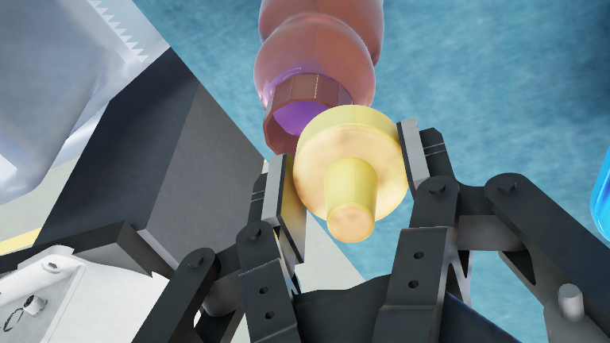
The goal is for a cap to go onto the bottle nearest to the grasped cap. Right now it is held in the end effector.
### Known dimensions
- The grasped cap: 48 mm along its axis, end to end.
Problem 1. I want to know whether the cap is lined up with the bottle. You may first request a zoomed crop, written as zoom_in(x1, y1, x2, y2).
zoom_in(200, 40, 470, 310)
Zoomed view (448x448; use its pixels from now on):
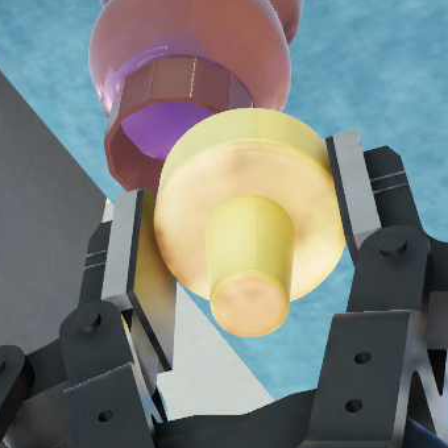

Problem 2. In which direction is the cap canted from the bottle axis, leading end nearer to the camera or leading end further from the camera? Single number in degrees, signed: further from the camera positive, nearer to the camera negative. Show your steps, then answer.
If it were straight, the cap would be seen about 42° from end-on
It's seen about 27° from end-on
Its back end leans 42 - 27 = 15° nearer to the camera, so its leading end points further from the camera
=> 15

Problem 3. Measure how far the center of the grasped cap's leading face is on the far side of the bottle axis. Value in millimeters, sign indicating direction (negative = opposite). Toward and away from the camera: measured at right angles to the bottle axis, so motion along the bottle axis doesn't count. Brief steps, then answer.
Leading end at [250, 189], bottle at [177, 157]
Gap along the axis ≈ 9.9 mm
Pushed straight on, it lands at [252, 160]
Its miss has a component of 3.8 px nearer to the camera
Scale that way ≈ 3.25 px/mm
Offset = 3.8 / 3.25 = 1.2 mm
=> -1.2

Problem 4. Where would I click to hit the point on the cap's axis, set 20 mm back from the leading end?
[250, 233]

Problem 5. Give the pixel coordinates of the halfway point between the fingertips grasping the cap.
[248, 210]

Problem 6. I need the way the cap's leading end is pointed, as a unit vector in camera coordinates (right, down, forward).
[0.07, -0.49, 0.87]

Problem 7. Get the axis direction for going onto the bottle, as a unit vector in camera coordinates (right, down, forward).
[0.09, -0.69, 0.71]
